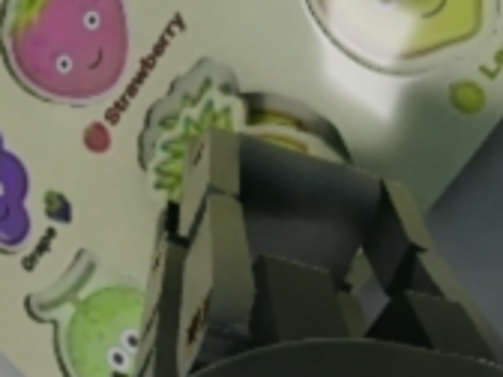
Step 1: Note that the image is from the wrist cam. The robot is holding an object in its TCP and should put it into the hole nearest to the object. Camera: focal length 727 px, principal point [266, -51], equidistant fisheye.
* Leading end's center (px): [254, 200]
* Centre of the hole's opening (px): [242, 169]
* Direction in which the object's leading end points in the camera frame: [0.40, 0.12, 0.91]
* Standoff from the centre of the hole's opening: 5.4 mm
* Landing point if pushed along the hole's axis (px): [261, 195]
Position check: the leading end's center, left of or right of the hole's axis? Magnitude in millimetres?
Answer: Right, 5.5 mm
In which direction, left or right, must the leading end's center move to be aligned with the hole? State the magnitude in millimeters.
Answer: Left, 5.5 mm
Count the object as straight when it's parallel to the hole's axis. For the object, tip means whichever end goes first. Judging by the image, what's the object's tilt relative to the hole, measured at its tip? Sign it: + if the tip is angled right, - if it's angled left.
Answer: 5.0°
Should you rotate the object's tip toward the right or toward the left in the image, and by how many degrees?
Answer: Toward the left, 5.0°
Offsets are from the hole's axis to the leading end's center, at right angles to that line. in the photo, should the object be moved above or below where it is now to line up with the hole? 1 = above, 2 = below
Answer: 1
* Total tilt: 5.4°
